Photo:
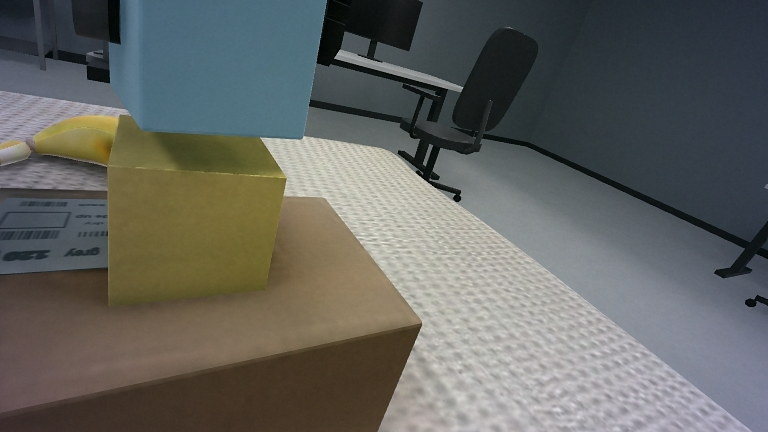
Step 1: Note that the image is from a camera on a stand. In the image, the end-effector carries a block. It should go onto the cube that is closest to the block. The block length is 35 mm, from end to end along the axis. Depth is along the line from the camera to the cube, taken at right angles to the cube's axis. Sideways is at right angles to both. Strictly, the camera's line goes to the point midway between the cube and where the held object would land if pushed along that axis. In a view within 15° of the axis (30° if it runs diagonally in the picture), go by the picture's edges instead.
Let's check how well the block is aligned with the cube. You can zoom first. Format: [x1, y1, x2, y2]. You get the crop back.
[70, 0, 380, 310]
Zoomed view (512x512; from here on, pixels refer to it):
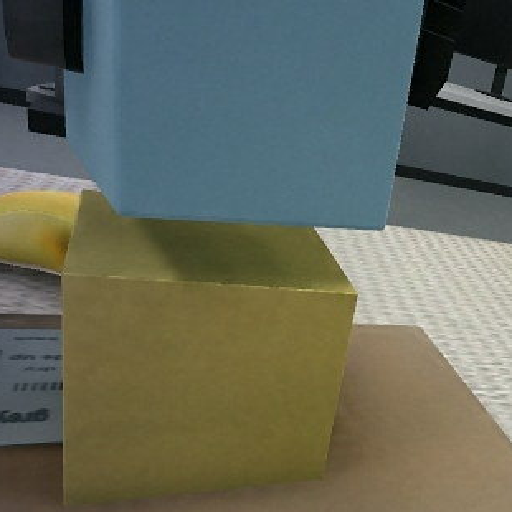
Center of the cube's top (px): (214, 238)
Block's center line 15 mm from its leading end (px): (234, 78)
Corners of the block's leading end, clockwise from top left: (65, 143), (294, 170), (386, 232), (116, 218)
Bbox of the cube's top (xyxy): [59, 186, 360, 293]
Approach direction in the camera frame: [-0.27, 0.87, 0.41]
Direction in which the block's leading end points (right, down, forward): [-0.25, 0.88, 0.40]
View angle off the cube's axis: 71 deg
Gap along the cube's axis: 9 mm
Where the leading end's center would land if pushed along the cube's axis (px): (222, 243)
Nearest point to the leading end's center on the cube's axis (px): (218, 183)
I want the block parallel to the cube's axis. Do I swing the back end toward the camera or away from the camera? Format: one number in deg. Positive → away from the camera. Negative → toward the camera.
-1
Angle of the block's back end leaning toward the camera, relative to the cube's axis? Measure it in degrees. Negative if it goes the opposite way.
-1
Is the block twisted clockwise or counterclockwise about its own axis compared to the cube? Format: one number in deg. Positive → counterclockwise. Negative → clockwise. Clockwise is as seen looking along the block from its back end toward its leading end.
11
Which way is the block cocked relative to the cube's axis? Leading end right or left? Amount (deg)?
1 deg right
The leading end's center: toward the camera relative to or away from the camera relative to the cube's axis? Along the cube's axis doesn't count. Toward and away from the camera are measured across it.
Toward
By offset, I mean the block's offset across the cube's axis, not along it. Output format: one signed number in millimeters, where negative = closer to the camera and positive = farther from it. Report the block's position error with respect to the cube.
-2
